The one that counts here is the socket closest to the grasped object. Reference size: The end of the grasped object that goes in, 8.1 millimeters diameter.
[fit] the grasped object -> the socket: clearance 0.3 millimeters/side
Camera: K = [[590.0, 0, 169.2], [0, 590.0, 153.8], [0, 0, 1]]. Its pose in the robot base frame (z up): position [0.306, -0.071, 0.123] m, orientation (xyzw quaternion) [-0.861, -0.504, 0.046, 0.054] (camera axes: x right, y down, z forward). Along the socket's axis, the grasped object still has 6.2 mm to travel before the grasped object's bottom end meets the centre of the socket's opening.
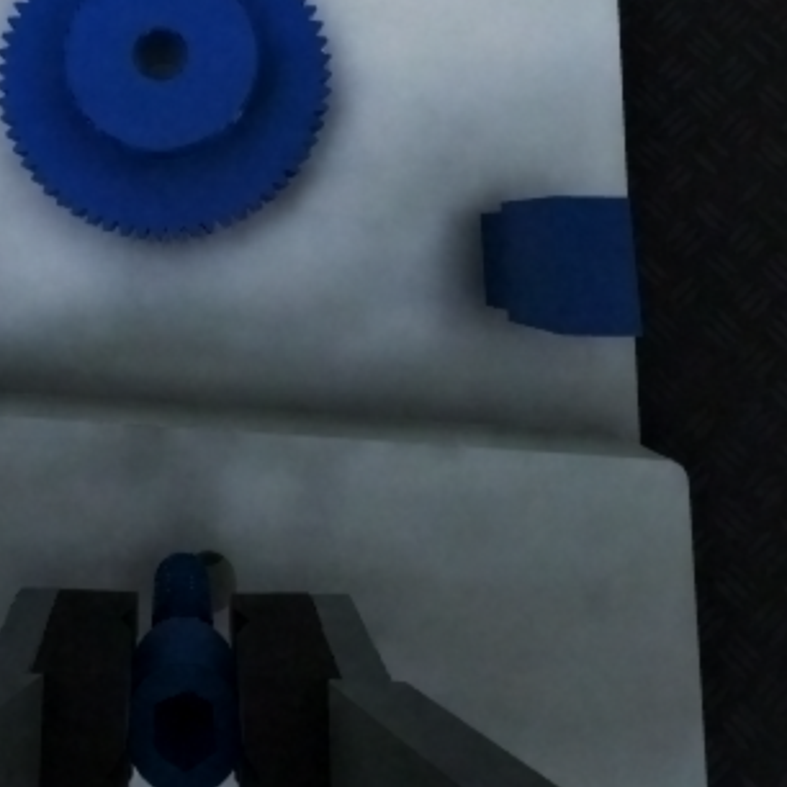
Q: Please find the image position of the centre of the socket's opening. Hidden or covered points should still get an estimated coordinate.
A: [208, 582]
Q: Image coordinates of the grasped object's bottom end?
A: [181, 579]
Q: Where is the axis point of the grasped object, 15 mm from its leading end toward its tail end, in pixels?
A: [182, 647]
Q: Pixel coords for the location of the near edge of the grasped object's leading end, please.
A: [180, 549]
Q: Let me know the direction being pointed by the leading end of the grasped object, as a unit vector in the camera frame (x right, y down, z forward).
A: [0.01, 0.15, 0.99]
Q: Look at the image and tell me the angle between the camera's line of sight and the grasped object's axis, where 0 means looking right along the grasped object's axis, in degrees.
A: 27
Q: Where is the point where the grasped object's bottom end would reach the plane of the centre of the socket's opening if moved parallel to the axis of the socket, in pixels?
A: [181, 557]
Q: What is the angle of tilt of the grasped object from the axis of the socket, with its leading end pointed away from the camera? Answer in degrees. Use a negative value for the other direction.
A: 0
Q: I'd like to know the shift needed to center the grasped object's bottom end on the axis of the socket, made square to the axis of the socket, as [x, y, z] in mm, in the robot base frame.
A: [5.2, 2.0, 0.0]
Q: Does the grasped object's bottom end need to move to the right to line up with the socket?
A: yes
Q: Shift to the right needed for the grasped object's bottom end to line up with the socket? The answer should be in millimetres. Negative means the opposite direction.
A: 4.2
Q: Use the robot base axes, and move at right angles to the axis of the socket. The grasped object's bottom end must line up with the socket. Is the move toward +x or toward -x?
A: +x
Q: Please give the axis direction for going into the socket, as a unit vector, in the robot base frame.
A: [0.00, 0.00, -1.00]
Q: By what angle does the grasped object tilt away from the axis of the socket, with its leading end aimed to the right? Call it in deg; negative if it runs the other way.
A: -1
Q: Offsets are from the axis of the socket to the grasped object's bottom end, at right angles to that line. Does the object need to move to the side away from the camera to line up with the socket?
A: Yes
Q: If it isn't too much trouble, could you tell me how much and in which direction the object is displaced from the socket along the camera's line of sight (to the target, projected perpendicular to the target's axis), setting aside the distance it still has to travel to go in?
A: 3.8 mm toward the camera
